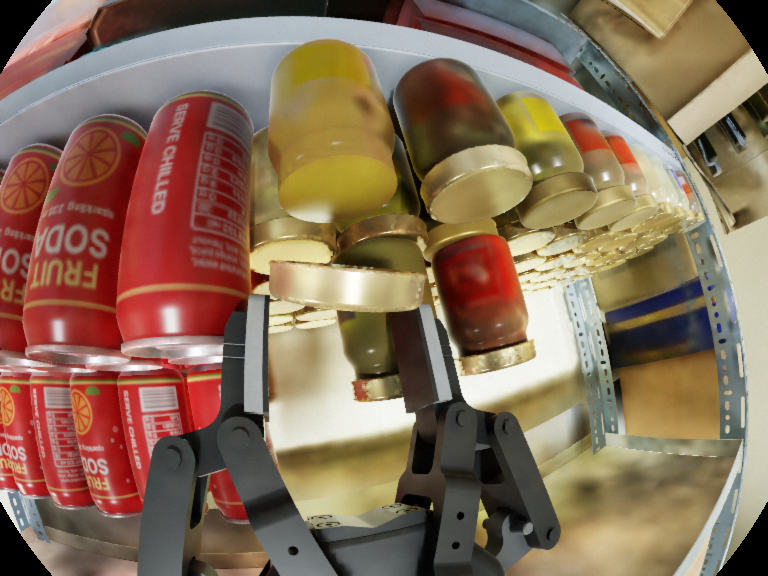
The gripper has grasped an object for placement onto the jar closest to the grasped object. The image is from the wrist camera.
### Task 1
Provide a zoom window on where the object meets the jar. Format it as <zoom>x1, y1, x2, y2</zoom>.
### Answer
<zoom>230, 100, 480, 350</zoom>
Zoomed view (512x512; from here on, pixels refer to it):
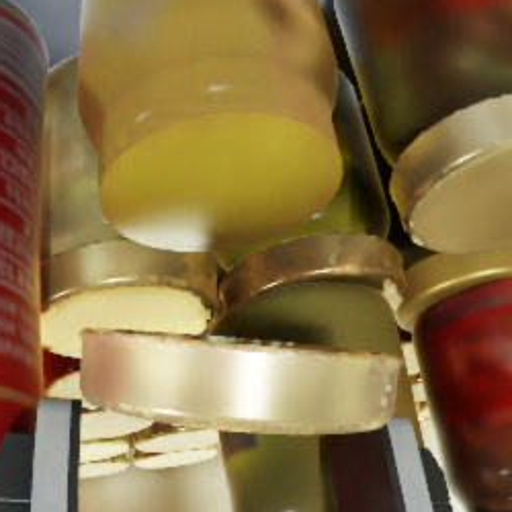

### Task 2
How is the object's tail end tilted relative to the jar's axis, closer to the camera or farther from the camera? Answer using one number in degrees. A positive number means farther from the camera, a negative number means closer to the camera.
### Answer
20

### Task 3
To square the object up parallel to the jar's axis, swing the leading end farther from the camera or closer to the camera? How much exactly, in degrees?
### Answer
20° farther

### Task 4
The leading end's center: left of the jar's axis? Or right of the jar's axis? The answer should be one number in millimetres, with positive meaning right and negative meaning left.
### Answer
-1

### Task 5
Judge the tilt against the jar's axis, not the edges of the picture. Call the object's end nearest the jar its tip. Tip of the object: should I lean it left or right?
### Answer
Left.

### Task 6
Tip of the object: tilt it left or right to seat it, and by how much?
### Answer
Left by 14°

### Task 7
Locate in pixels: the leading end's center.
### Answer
(241, 340)

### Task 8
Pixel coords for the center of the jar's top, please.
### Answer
(222, 193)

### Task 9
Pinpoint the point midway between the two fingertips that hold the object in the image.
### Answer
(223, 452)

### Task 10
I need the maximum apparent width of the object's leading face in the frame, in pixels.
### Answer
326

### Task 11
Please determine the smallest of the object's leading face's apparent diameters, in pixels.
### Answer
7

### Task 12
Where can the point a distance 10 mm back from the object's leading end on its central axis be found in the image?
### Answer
(236, 403)

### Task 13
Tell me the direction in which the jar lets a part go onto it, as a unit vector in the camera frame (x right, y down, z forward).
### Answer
[-0.19, -0.95, 0.24]

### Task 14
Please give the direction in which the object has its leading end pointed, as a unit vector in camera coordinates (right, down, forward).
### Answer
[0.09, -0.99, -0.08]

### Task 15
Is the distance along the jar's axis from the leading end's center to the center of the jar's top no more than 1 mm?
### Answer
no

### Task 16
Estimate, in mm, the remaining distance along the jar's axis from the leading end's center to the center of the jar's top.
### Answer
28 mm

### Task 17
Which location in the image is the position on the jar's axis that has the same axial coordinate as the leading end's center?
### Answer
(245, 340)

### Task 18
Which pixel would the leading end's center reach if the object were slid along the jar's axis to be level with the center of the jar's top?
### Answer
(219, 192)
